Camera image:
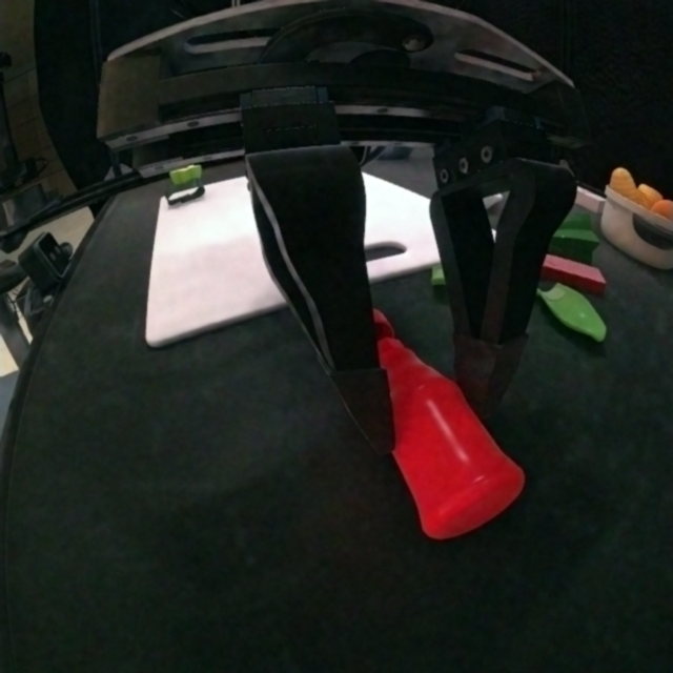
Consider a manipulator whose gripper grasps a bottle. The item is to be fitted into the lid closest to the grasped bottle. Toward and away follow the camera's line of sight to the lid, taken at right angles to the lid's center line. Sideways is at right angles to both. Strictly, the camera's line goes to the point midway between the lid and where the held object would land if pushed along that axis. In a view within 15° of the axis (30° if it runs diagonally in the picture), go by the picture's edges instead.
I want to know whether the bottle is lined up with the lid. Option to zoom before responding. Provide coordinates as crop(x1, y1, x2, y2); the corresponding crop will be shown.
crop(300, 270, 480, 450)
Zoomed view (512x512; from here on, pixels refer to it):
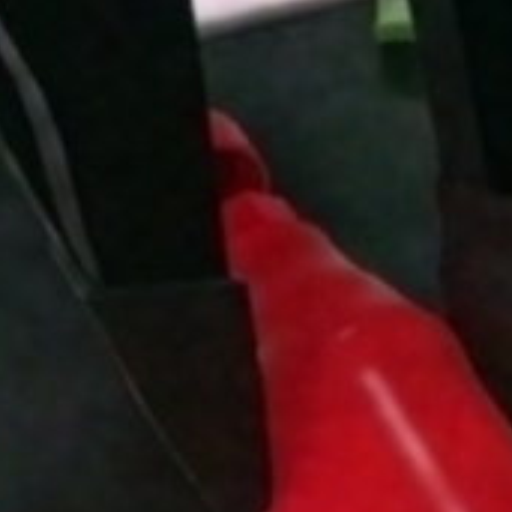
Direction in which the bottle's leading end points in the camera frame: [-0.26, -0.54, 0.80]
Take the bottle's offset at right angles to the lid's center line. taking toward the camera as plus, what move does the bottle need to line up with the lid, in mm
-1.7 mm
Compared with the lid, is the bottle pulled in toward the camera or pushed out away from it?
Pulled in
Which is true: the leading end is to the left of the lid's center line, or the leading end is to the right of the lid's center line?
Right
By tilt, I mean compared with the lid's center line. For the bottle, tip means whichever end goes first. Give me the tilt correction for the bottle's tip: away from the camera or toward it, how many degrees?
Away from the camera, 2°
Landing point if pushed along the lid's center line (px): (211, 189)
